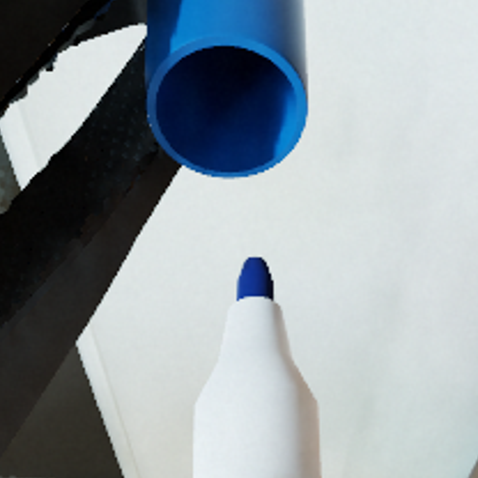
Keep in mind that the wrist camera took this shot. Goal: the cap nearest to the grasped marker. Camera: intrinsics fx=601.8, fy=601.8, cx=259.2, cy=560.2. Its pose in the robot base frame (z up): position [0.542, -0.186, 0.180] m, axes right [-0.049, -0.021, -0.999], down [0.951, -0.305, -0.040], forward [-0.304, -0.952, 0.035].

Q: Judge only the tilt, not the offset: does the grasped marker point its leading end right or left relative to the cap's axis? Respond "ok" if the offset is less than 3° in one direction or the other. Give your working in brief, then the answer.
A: Leading end at (254, 258)
20 mm back along its center line: (256, 433)
If it were straight, that would be at (257, 434)
The difference has a component of 1.4 px left
At about 9.68 px/mm, that's 1.4 / 9.68 = 0.1 mm
Its rear end leans asin(0.1 / 20) = 0° that way
Answer: ok
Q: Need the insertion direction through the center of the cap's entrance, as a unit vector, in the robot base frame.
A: [-0.99, 0.16, 0.06]
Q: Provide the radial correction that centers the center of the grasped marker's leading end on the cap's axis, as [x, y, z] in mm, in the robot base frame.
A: [1.7, 9.5, 2.1]
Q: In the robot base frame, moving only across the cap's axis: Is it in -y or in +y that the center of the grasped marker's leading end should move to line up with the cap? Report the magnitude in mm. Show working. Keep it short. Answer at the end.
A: Move right ≈ -2.6 mm, along [-0.07, -0.04, -1.00]
Move away from the camera ≈ -9.6 mm, along [-0.16, -0.99, 0.05]
y: -2.6 × -0.04 + -9.6 × -0.99 = 9.6 mm
Answer: +y, 9.6 mm
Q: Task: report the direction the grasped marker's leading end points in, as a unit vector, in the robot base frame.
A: [-0.99, 0.14, 0.06]
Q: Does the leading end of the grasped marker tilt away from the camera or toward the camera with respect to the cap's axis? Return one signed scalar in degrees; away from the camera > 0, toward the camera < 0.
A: 1
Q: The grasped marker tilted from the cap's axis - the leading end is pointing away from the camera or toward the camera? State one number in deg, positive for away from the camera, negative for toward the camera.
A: 1
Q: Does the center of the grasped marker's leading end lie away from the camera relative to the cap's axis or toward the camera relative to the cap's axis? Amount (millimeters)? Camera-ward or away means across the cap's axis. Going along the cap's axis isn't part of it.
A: Away, 9.6 mm
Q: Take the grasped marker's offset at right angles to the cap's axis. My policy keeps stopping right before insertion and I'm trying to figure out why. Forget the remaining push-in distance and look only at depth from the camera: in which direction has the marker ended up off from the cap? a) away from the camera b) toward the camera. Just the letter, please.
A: a
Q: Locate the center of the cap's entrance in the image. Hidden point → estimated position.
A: (227, 116)
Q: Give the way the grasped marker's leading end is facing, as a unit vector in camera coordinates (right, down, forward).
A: [-0.01, -0.98, 0.17]
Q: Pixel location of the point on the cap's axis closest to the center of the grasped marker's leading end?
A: (228, 192)
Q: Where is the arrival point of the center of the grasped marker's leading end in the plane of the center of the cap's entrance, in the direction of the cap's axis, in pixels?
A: (253, 192)
